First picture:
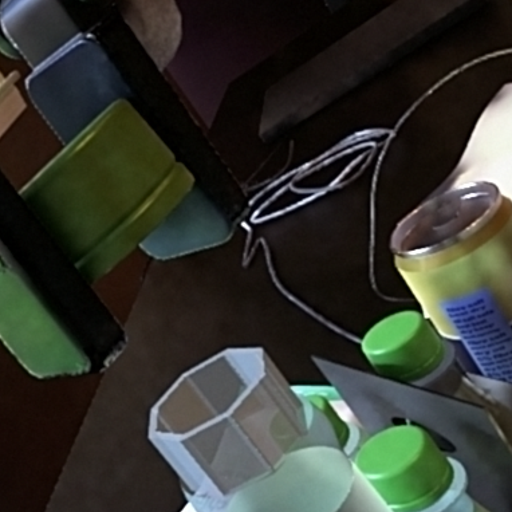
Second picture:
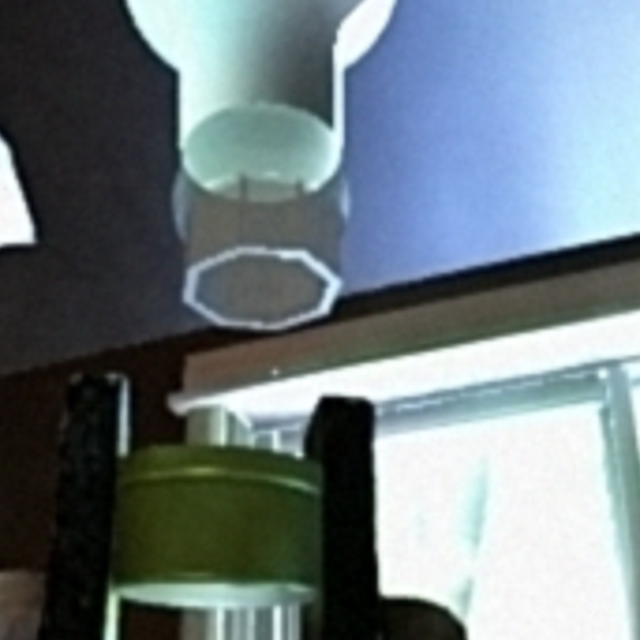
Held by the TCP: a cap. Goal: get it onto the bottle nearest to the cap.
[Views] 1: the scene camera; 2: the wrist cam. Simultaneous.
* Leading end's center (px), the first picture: (122, 241)
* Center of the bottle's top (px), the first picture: (204, 393)
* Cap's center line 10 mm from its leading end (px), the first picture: (79, 192)
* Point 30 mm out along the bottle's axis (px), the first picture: (91, 247)
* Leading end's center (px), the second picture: (218, 471)
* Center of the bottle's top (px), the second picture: (260, 291)
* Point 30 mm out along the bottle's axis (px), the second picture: (260, 495)
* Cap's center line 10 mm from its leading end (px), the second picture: (215, 549)
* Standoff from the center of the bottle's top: 26.8 mm
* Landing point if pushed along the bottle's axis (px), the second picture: (222, 291)
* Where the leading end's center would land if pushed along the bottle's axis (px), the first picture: (220, 370)
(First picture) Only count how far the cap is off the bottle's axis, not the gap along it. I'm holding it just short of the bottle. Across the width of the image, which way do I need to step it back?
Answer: To the left.
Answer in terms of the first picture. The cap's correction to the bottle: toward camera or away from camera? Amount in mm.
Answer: Toward camera, 3.3 mm.
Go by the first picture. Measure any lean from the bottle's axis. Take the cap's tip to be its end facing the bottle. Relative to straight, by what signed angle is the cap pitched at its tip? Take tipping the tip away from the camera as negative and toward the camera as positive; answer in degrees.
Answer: +7°
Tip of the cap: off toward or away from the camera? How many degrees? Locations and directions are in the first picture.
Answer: Toward, 7°
